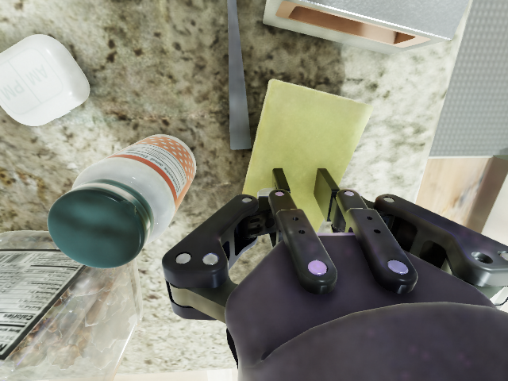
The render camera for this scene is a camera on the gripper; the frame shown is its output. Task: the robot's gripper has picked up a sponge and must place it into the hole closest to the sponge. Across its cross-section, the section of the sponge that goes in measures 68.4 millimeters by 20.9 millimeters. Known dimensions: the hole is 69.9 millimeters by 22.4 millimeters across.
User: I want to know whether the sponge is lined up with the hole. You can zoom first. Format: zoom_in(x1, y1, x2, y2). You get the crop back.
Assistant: zoom_in(180, 0, 460, 280)
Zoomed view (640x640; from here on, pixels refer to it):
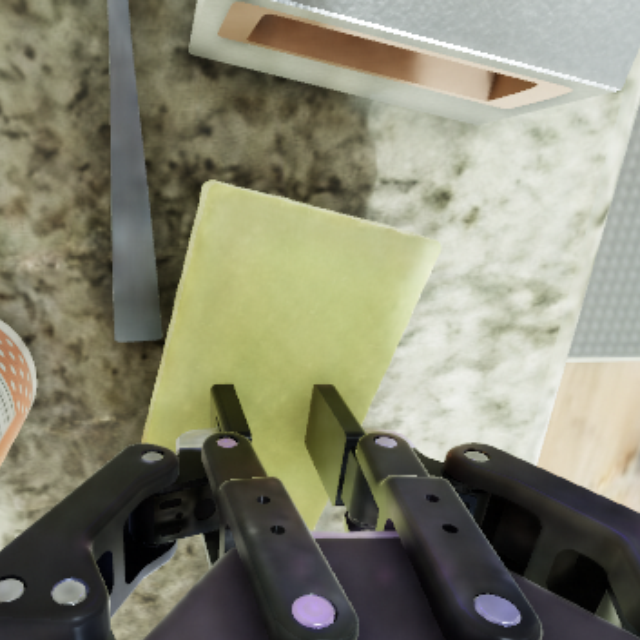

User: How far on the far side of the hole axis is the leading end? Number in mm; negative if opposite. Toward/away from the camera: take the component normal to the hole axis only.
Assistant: 4.6

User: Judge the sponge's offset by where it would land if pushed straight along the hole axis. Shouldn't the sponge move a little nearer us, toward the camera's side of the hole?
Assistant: Yes
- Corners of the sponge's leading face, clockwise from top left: [206, 176], [416, 231], [447, 242], [211, 181]

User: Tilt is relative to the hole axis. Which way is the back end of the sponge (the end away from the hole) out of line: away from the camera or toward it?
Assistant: Away from the camera

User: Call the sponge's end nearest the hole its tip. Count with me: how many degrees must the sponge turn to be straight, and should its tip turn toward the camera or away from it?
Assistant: 5 degrees, away from the camera.
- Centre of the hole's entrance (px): [388, 61]
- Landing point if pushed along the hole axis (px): [363, 63]
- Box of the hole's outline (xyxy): [246, 11, 543, 101]
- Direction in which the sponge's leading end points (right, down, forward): [0.23, -0.86, -0.46]

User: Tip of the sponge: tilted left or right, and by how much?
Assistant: Right by 4°

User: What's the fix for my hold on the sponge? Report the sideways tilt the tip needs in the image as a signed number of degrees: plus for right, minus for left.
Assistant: -4°
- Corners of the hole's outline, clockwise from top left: [264, 11], [543, 84], [488, 101], [246, 40]
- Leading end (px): [322, 208]
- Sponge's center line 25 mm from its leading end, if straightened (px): [298, 296]
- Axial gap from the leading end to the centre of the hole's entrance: 35.5 mm
